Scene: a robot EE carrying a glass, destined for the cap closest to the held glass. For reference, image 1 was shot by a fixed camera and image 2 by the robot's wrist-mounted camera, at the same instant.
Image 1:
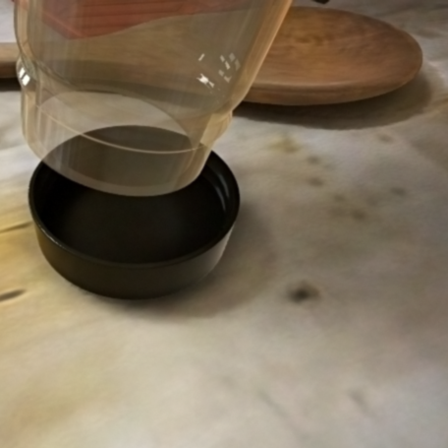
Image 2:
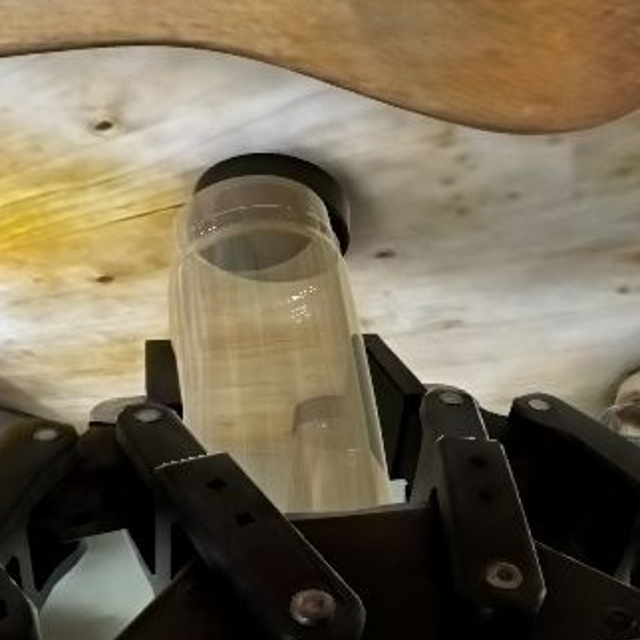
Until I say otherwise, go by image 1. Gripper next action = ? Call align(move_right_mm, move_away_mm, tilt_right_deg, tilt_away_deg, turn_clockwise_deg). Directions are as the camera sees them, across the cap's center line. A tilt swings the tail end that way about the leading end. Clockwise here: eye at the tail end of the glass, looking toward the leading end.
align(4.5, -11.3, -12, -2, 0)
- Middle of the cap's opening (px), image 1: (133, 185)
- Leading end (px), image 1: (115, 133)
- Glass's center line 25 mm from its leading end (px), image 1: (144, 14)
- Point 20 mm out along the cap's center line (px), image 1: (137, 103)
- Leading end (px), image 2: (250, 230)
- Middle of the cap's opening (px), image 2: (267, 238)
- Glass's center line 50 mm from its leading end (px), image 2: (271, 392)
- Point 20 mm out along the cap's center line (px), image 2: (261, 294)
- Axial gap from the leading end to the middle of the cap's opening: 6 mm
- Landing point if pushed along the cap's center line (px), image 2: (252, 213)
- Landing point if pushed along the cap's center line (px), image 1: (115, 155)
